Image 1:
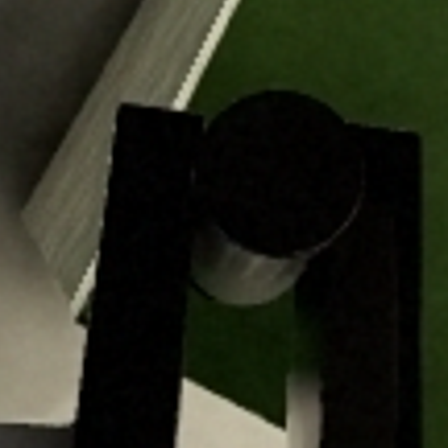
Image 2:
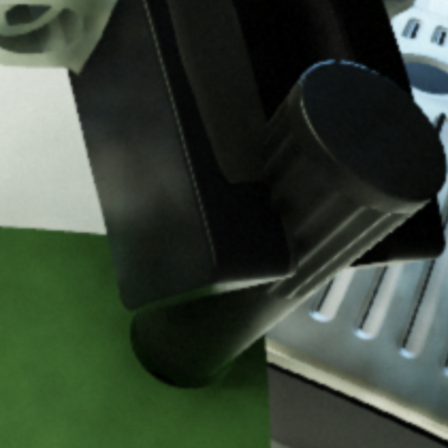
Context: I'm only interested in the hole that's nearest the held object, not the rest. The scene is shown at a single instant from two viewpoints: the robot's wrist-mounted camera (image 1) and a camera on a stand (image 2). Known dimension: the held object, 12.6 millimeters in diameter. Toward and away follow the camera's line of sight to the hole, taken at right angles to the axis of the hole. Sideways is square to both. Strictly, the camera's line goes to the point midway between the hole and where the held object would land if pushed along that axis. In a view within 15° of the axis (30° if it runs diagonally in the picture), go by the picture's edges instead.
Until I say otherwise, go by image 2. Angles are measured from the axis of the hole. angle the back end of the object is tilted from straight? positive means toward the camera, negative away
+2°

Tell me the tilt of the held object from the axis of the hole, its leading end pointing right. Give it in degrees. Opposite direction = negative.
-7

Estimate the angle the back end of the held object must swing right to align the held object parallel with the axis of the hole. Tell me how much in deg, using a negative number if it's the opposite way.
-7
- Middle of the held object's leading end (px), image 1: (243, 241)
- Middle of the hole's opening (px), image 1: (240, 238)
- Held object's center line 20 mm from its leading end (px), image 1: (258, 213)
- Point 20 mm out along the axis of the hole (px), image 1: (266, 237)
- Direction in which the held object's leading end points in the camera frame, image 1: [-0.01, 0.27, 0.96]
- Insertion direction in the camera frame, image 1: [-0.06, 0.15, 0.99]
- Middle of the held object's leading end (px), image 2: (185, 330)
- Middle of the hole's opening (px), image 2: (184, 338)
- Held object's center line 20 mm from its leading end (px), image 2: (253, 256)
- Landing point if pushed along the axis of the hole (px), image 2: (182, 336)
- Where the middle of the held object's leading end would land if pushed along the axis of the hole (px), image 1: (241, 241)
